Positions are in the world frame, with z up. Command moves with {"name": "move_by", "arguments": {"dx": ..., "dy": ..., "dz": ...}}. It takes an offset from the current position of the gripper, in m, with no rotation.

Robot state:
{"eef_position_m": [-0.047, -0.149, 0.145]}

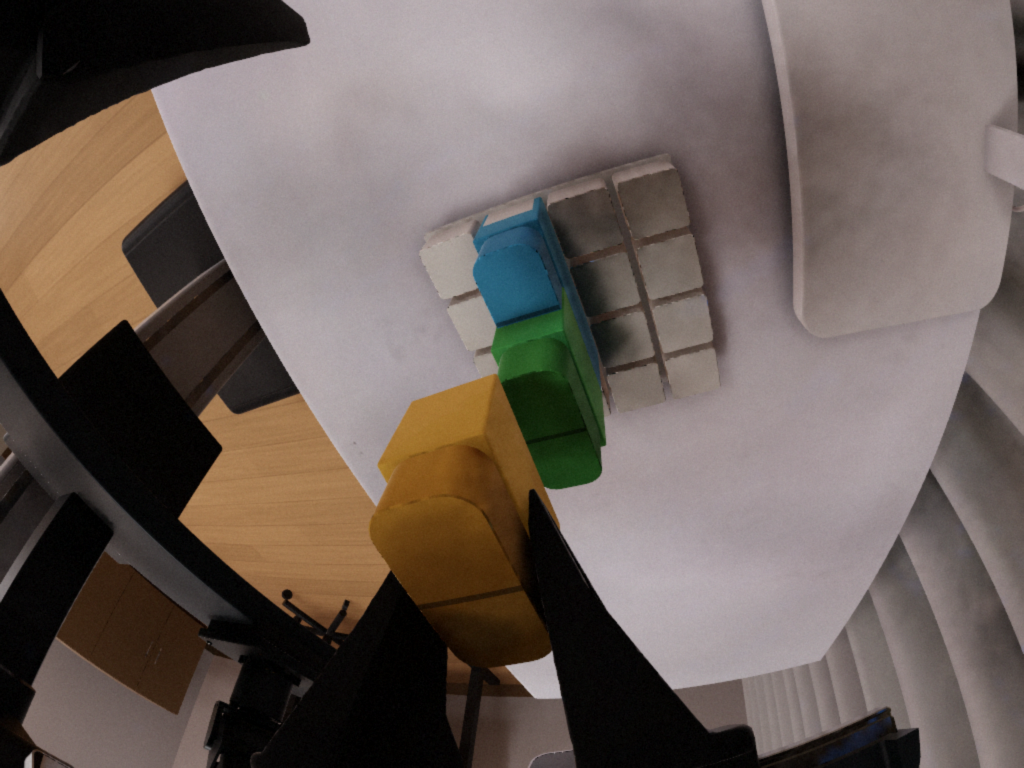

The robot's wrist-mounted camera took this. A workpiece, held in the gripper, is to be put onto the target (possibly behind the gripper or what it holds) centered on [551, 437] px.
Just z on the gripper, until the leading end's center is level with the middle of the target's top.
{"name": "move_by", "arguments": {"dx": 0.000, "dy": 0.000, "dz": -0.023}}
